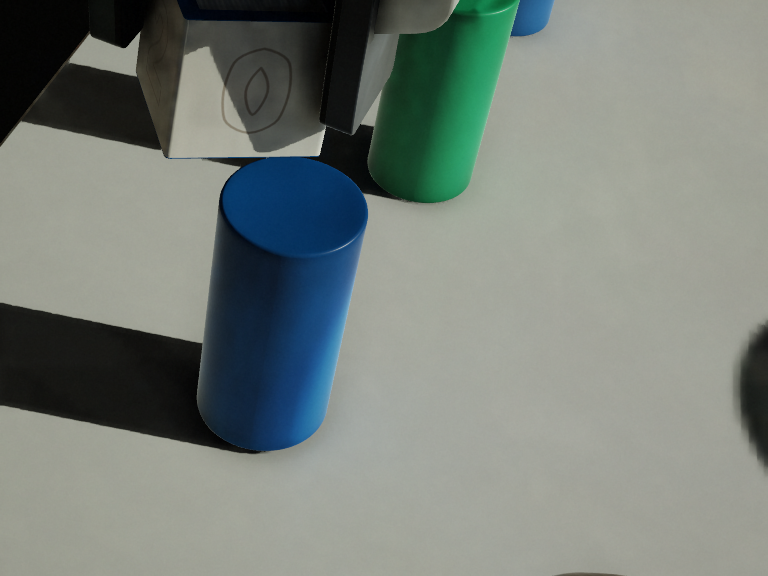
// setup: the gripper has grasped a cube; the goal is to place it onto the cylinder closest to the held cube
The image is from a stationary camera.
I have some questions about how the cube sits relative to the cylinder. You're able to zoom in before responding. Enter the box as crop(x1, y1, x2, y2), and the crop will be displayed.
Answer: crop(50, 0, 490, 440)
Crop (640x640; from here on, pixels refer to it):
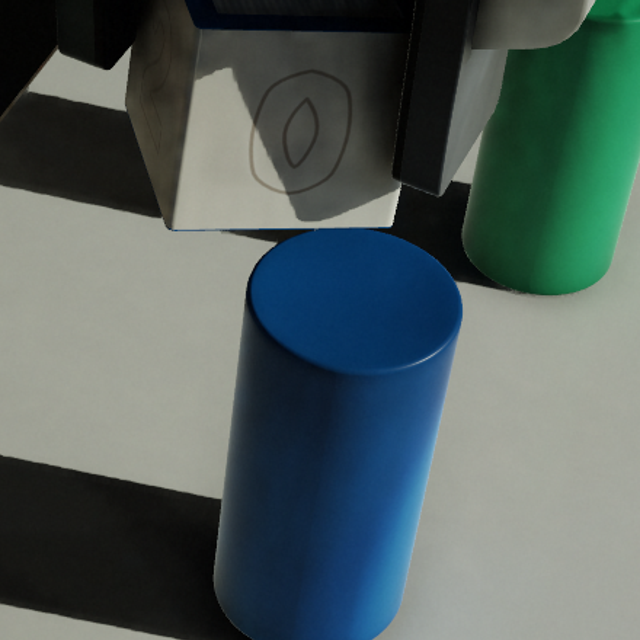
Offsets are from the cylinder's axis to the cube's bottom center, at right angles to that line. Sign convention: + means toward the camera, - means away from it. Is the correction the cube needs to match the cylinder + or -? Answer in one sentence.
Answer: The correction is +.
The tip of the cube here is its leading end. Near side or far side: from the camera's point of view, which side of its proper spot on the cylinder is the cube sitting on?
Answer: Far side
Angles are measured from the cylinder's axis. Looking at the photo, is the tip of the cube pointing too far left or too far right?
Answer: It's pointing too far left.
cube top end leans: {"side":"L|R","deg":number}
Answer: {"side":"R","deg":3}
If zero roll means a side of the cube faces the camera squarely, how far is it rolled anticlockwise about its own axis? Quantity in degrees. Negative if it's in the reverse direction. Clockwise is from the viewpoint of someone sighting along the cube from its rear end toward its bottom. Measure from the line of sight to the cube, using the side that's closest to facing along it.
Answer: 18
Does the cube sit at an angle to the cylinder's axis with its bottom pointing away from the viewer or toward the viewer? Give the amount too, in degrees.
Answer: 4 deg toward
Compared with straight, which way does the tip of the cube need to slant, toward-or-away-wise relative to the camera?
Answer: Away from the camera
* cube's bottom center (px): (256, 163)
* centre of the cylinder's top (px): (355, 295)
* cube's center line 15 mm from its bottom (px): (271, 66)
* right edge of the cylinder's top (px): (464, 309)
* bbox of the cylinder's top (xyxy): [246, 225, 463, 371]
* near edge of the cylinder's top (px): (348, 371)
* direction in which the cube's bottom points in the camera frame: [-0.20, 0.75, 0.63]
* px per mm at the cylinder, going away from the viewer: 4.9
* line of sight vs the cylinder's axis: 49 deg
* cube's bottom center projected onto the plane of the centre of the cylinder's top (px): (247, 249)
